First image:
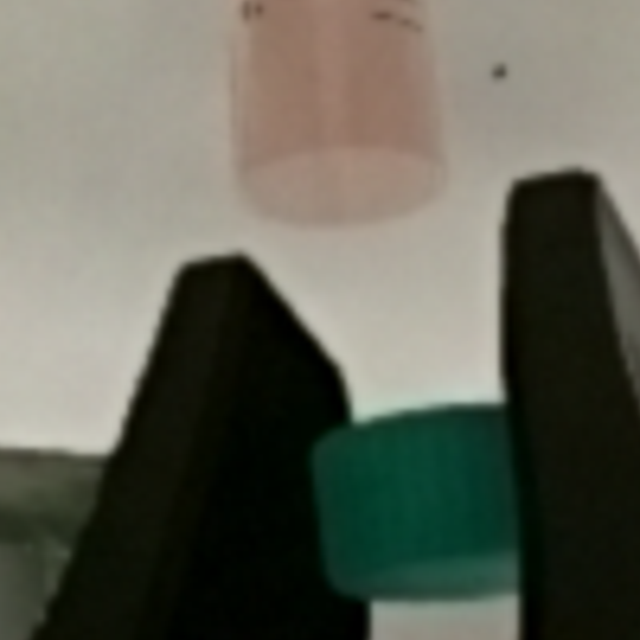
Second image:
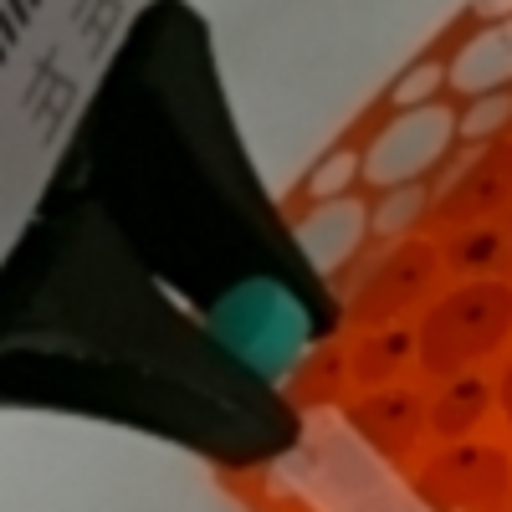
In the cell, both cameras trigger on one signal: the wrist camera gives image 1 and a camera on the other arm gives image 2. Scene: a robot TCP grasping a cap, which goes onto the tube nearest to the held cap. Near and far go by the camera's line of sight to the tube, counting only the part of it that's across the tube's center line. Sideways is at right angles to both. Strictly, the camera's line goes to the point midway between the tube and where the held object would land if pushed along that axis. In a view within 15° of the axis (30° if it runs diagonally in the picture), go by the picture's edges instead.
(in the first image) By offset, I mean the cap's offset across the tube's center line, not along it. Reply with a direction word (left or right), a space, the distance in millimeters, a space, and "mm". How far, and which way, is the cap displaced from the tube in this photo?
right 7 mm
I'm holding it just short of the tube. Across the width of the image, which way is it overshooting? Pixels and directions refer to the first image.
To the right.
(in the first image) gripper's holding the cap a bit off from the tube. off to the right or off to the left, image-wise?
to the right
